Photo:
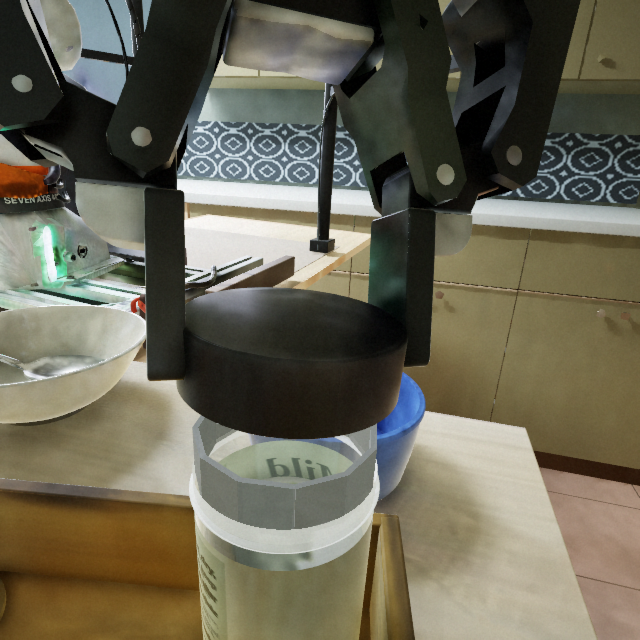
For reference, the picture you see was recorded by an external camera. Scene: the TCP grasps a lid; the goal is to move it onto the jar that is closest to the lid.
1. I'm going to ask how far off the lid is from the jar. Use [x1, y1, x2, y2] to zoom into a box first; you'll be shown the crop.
[120, 240, 440, 560]
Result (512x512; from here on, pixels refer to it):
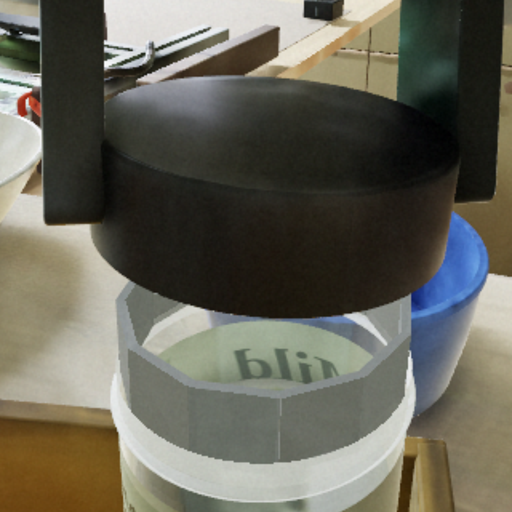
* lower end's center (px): (271, 220)
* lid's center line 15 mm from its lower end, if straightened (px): (274, 126)
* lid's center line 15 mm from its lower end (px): (280, 125)
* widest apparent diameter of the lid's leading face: 355 px
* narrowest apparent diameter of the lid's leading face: 160 px
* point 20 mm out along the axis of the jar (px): (271, 176)
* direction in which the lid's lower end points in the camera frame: [-0.10, 0.94, 0.31]
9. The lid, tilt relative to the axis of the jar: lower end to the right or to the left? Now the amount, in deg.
left, 3°
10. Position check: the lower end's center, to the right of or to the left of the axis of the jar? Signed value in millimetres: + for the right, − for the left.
0.3
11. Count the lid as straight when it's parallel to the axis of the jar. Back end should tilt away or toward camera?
toward
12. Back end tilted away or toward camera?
away
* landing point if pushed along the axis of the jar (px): (269, 293)
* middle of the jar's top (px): (267, 294)
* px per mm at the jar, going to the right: 6.5
